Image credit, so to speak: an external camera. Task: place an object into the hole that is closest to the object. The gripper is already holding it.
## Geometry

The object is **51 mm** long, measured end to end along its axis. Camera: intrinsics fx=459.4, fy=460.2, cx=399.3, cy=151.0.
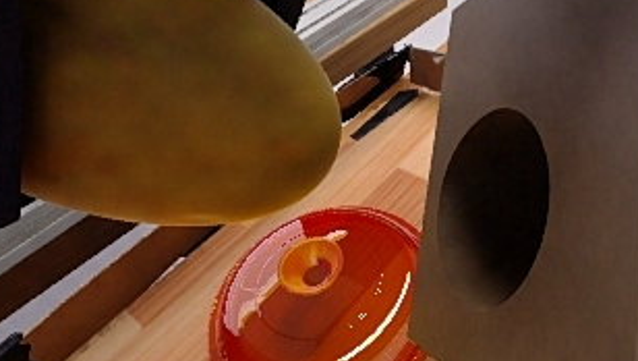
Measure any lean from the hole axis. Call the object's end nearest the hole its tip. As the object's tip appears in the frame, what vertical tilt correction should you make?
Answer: Tip tilted up
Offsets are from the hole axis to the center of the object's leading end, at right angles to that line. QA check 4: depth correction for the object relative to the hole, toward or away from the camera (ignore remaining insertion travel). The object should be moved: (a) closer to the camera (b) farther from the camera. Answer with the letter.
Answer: b
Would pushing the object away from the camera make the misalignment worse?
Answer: No
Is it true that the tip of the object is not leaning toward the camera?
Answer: Yes
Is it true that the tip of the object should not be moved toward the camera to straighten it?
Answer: No
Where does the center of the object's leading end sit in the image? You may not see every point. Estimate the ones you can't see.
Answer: (332, 157)
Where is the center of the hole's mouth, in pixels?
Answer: (482, 204)
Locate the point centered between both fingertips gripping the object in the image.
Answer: (98, 104)
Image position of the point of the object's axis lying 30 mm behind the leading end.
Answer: (109, 72)
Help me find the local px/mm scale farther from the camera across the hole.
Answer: 3.0
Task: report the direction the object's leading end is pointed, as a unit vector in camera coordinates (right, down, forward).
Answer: [0.85, 0.35, 0.40]
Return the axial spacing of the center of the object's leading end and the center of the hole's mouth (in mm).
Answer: 28 mm
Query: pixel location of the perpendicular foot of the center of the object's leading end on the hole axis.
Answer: (324, 178)
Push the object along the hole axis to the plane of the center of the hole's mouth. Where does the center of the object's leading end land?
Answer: (495, 186)
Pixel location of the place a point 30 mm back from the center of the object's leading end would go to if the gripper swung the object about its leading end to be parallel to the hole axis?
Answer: (101, 114)
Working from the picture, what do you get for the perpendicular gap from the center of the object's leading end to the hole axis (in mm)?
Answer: 5 mm
